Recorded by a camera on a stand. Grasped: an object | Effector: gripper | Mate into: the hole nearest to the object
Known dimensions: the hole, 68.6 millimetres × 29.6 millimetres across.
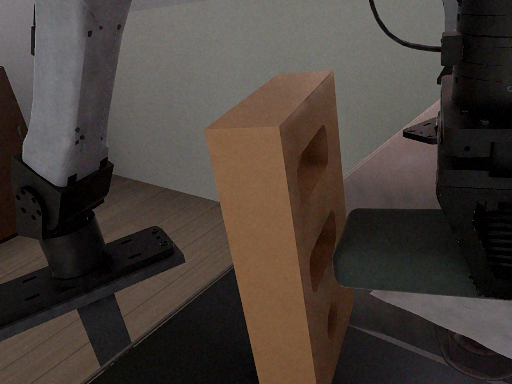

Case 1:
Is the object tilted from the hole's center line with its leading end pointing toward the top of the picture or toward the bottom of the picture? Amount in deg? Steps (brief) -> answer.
Leading end at [340, 244]
50 mm back along its center line: [419, 248]
If it were straight, that would be at [419, 250]
The difference has a component of 1.9 px toward the top of the picture
At about 1.61 px/mm, that's 1.9 / 1.61 = 1.2 mm
Its back end leans asin(1.2 / 50) = 1° that way, so its leading end points toward the bottom of the picture
Answer: Down, 1°

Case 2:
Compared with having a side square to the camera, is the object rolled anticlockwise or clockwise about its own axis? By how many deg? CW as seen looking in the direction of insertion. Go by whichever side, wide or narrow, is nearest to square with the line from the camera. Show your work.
Across its leading end, its midline runs from [339, 232] to [342, 257]
Square to the camera, that would run from [341, 230] to [340, 259]
So it's rolled about 33° anticlockwise
Answer: Anticlockwise, 33°

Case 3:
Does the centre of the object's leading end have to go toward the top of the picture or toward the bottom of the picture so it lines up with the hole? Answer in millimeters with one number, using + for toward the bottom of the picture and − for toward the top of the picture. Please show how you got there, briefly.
Leading end at [340, 244], hole at [324, 248]
Gap along the axis ≈ 9.9 mm
Pushed straight in, it lands at [326, 243]
Its miss has a component of 4.6 px toward the top of the picture
Scale that way ≈ 1.5 px/mm
Offset = 4.6 / 1.5 = 3.1 mm
Answer: 3.1
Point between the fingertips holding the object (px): [489, 261]
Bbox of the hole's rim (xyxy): [308, 204, 337, 298]
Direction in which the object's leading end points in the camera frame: [-0.92, 0.00, 0.40]
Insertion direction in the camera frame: [-0.92, -0.02, 0.39]
